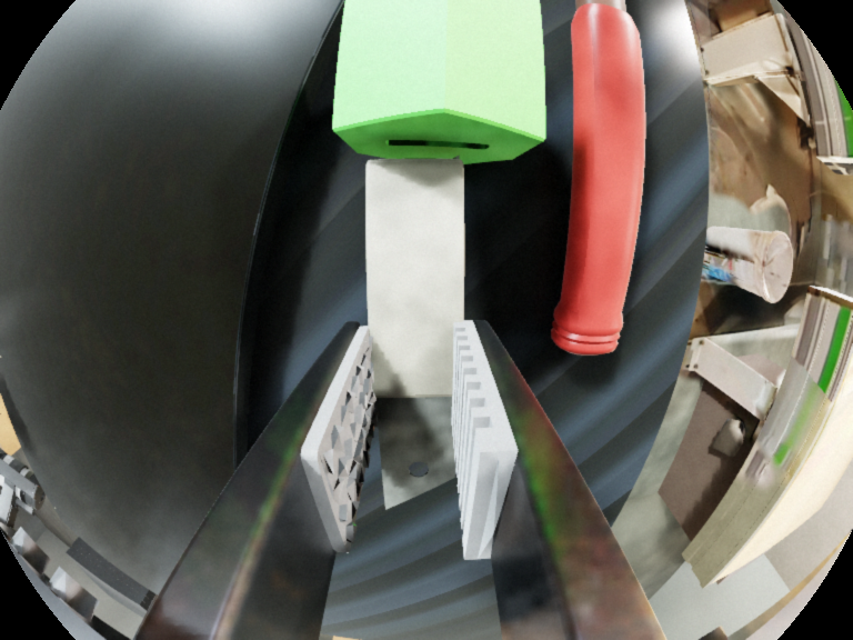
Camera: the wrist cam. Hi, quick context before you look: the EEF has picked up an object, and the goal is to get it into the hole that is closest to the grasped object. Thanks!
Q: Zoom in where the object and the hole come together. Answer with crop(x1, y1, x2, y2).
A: crop(220, 50, 640, 470)
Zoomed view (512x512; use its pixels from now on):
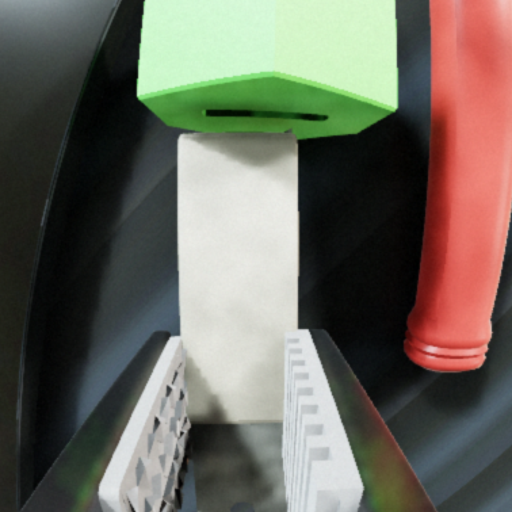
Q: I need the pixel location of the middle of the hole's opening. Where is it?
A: (265, 114)
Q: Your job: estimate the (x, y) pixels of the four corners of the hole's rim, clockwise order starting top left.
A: (200, 109), (330, 115), (324, 121), (204, 116)
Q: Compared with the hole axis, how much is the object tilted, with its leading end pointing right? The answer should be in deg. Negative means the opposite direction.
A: -1
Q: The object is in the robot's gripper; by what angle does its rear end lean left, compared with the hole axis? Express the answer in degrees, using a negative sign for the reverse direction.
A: -1
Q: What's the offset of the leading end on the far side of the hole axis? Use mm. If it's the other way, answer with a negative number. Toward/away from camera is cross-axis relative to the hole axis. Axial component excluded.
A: -6.4
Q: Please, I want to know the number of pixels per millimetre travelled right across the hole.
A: 5.5
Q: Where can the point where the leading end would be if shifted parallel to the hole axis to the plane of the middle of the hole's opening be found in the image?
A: (240, 105)
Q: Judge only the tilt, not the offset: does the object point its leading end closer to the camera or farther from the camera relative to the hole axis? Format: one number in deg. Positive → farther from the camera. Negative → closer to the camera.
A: 7
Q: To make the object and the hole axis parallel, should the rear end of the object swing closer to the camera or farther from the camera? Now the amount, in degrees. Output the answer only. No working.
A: Farther, 7 degrees
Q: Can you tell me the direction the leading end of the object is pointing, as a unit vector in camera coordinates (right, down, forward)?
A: [0.02, -0.98, -0.19]
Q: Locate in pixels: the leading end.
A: (239, 126)
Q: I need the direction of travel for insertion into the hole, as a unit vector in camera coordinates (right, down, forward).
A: [0.03, -0.95, -0.31]
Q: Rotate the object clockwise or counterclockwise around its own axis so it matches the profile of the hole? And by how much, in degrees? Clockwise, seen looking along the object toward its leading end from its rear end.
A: Counterclockwise, 2 degrees
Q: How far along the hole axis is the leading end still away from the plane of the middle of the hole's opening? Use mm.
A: 3.7 mm
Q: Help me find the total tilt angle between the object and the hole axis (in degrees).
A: 7 degrees
